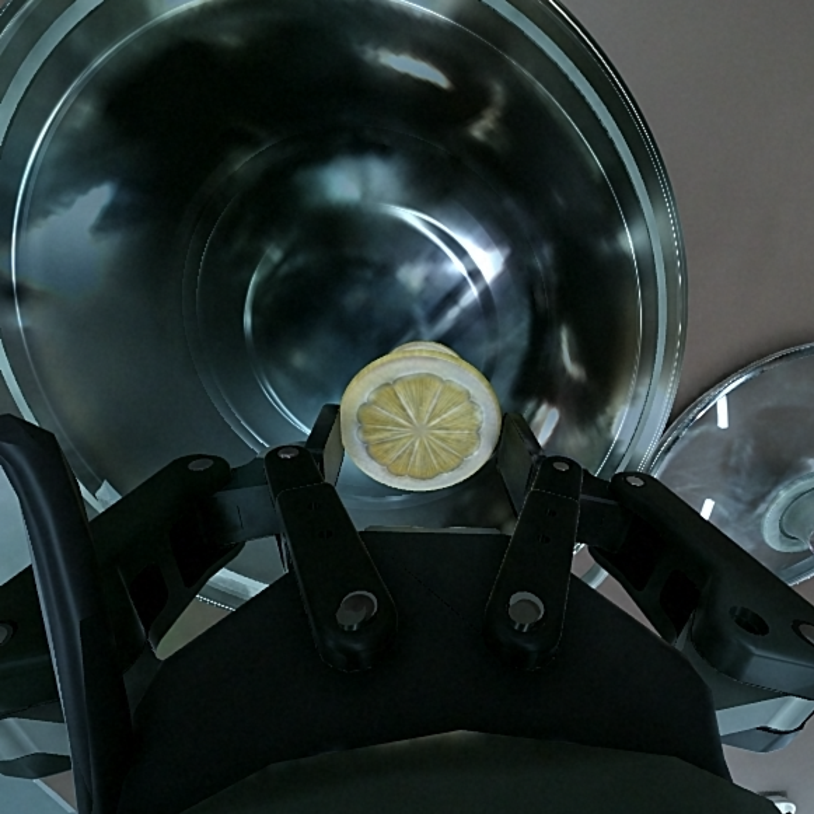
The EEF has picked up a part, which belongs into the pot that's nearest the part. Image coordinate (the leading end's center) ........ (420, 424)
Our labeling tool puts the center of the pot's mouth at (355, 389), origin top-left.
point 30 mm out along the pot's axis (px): (342, 418)
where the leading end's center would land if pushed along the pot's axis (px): (420, 414)
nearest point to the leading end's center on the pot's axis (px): (351, 398)
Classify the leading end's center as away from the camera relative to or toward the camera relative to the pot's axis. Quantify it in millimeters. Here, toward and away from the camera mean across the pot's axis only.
away, 5.0 mm
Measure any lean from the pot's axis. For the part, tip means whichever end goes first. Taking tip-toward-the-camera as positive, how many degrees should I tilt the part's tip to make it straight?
-9 degrees
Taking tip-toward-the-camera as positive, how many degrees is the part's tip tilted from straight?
9 degrees
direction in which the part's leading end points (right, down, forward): [-0.06, -0.58, 0.81]
